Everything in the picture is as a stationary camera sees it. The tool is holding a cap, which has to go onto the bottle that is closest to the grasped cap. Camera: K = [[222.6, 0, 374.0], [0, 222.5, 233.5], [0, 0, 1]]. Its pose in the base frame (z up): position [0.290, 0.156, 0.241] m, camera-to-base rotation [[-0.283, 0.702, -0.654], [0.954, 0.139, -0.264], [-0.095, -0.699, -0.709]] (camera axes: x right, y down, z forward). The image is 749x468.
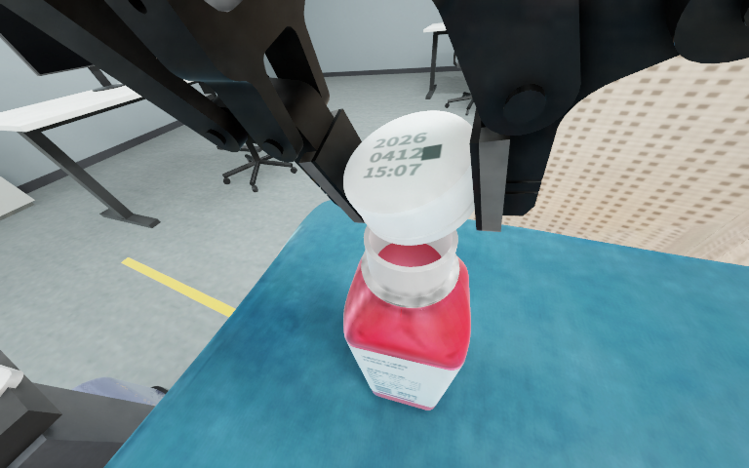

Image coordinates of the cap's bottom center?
[416, 193]
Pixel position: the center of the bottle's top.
[409, 233]
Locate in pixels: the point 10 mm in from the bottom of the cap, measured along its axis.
[408, 172]
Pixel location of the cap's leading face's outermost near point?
[420, 245]
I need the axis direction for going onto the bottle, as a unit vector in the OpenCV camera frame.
[0.09, 0.70, 0.71]
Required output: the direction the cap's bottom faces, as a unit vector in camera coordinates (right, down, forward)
[0.40, 0.48, 0.78]
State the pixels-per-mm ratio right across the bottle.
2.8
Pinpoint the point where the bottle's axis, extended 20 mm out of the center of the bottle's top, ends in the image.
[410, 186]
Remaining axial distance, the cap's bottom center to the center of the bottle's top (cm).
1.30 cm
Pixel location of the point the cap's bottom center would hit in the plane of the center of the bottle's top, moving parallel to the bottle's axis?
[415, 221]
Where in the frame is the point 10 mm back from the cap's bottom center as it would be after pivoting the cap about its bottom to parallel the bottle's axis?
[417, 166]
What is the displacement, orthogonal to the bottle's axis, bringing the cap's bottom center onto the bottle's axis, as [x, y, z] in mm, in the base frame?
[6.9, -1.0, 0.0]
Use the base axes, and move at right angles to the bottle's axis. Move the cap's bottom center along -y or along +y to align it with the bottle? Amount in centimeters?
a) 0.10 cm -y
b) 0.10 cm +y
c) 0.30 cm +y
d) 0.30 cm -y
a
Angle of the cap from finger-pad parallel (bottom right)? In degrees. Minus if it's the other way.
0
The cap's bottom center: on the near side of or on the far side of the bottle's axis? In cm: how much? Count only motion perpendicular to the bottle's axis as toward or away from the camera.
0.67 cm to the far side
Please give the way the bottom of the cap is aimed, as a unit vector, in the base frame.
[-0.29, 0.24, -0.93]
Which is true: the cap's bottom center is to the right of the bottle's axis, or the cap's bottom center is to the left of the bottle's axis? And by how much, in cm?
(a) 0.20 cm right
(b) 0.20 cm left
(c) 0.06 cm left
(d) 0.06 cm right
a
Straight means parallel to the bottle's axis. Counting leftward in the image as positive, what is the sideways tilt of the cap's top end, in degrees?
16°
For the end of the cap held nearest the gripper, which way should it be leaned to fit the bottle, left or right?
right
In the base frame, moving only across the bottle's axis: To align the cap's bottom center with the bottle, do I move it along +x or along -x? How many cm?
0.69 cm +x
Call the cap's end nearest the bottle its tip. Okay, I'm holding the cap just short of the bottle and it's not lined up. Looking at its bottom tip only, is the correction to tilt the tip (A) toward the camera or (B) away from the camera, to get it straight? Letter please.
A
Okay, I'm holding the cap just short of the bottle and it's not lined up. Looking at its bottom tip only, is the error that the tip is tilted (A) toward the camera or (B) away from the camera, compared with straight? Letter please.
B
